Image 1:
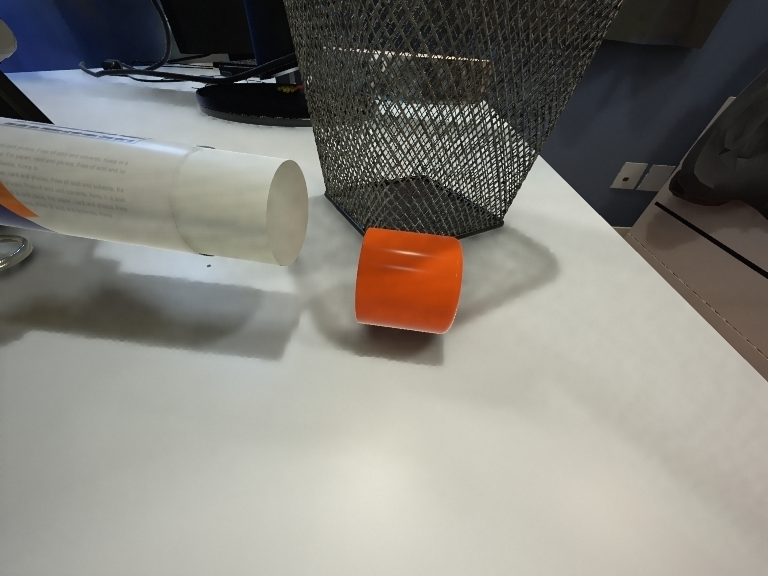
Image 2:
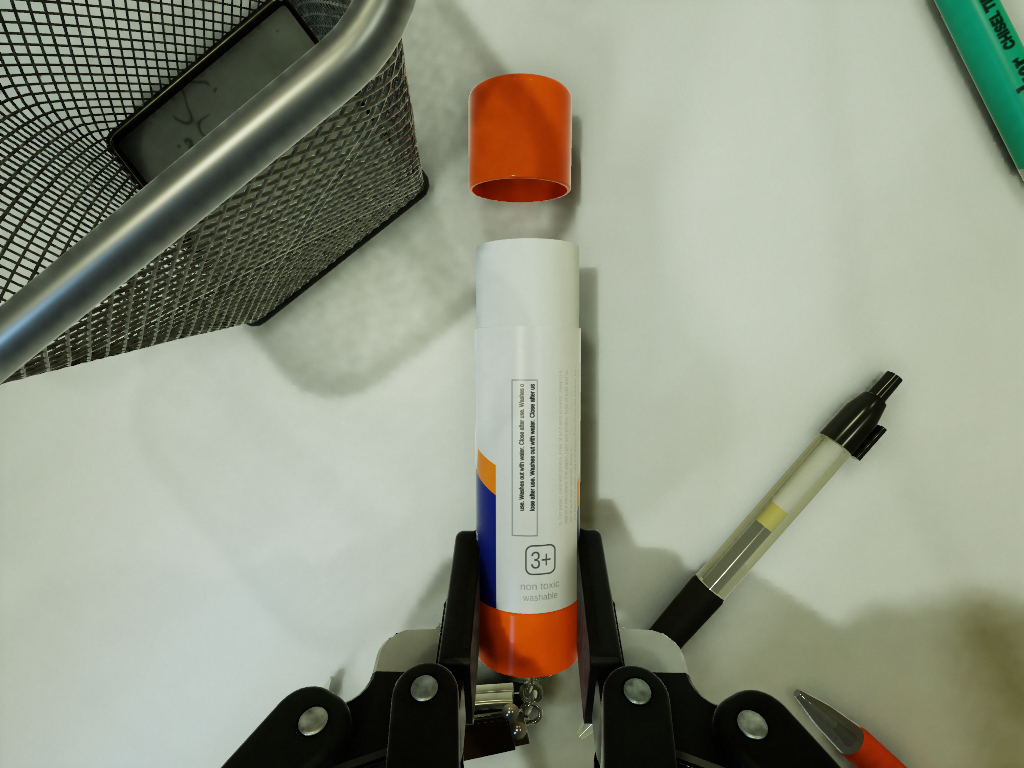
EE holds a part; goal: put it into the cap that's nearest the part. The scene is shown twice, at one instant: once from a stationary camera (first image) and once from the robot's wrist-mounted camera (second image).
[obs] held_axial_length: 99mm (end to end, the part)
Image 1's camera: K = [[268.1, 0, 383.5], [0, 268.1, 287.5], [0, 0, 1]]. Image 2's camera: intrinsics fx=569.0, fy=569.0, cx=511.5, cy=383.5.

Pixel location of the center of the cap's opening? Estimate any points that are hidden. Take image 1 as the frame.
[364, 275]
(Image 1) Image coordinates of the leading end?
[291, 215]
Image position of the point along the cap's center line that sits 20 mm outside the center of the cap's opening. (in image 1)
[297, 267]
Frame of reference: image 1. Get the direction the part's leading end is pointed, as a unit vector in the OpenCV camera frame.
[0.99, 0.15, -0.03]
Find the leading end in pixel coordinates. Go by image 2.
[527, 248]
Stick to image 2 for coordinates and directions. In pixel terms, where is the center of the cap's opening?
[519, 191]
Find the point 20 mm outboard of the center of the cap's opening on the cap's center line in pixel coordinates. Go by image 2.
[519, 266]
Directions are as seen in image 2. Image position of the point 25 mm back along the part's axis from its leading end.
[527, 352]
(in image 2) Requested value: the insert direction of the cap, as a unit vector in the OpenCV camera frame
[0.01, -1.00, -0.09]
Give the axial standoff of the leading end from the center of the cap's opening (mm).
17.8
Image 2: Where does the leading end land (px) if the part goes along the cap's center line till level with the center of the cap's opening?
[528, 172]
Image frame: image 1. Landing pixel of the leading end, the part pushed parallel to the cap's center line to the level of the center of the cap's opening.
[363, 223]
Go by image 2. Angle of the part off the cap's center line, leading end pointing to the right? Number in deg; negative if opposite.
0
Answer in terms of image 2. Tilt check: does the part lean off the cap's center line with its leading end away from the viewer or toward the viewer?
Away
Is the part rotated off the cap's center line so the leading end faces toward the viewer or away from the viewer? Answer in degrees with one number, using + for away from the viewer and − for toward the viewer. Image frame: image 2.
2
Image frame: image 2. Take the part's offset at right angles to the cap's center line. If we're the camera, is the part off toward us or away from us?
toward us
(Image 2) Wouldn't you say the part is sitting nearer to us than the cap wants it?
Yes
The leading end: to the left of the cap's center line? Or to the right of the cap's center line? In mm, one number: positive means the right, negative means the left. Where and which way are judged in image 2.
2.1
